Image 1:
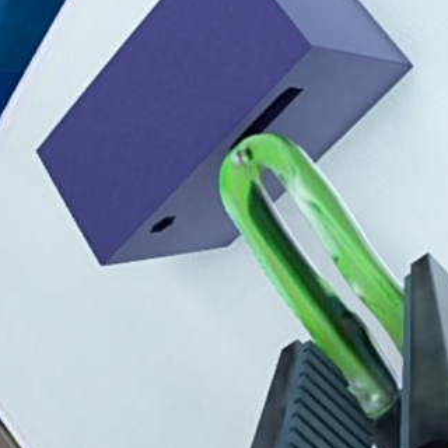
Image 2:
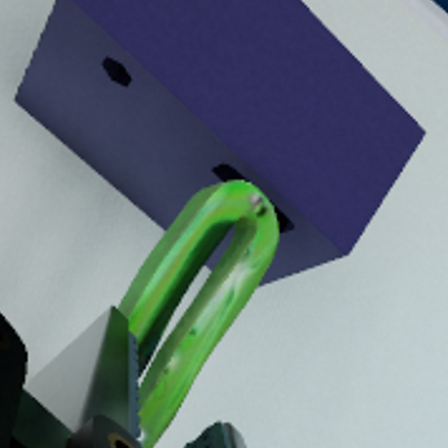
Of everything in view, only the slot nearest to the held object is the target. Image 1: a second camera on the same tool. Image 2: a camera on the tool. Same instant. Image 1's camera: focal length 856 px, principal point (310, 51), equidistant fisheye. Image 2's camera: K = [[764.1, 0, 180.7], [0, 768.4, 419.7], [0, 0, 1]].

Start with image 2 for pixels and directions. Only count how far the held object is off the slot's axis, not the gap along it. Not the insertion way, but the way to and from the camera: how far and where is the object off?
12.7 mm too close to the camera
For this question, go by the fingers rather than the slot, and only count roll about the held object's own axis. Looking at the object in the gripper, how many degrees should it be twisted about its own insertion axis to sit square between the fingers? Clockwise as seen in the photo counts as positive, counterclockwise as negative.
-8°
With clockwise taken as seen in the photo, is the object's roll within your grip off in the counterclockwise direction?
No
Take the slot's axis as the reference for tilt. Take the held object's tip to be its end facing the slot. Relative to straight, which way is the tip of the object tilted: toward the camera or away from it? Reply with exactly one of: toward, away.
away
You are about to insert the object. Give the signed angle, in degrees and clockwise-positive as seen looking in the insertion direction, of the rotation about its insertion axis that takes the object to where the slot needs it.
-14°
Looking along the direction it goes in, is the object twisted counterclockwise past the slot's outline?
No.
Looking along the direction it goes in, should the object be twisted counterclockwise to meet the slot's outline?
Yes.
